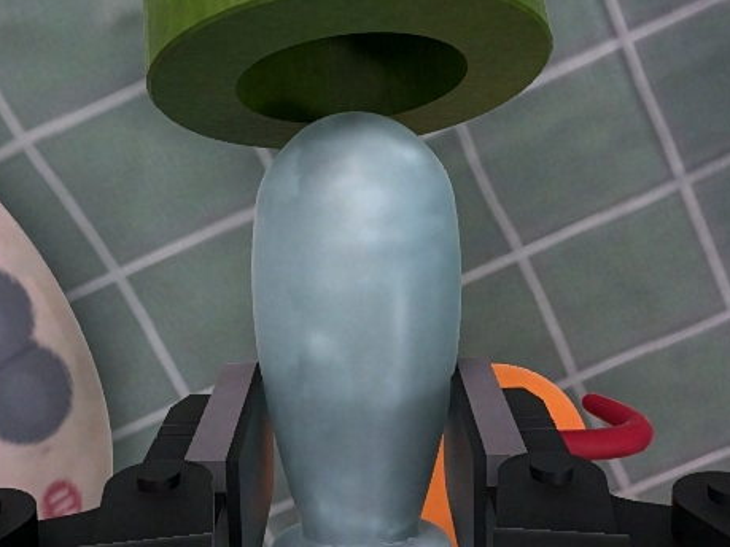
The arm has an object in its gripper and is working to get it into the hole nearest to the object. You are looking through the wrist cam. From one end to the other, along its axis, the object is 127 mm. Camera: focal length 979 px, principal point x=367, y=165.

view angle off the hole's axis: 67.1°
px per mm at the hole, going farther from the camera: 2.5
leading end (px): x=354, y=112
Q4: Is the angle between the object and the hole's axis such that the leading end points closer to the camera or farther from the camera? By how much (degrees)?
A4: 12.0° closer
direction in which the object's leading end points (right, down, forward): [-0.02, -0.99, 0.10]
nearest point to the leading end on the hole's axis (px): x=355, y=107
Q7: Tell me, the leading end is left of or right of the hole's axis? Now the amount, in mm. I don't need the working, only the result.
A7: 0.1 mm left
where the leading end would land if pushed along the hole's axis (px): x=351, y=88
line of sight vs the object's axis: 81.0°
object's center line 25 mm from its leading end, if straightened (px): x=372, y=270
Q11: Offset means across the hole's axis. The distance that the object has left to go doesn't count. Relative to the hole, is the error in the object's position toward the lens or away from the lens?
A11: Away from the lens
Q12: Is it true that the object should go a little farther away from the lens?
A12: No
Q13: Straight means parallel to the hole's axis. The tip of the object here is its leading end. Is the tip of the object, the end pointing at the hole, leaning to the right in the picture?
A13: Yes
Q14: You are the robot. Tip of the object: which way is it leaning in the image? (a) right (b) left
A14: a
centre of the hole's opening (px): x=352, y=82
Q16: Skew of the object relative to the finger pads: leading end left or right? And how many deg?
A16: 0.4° right
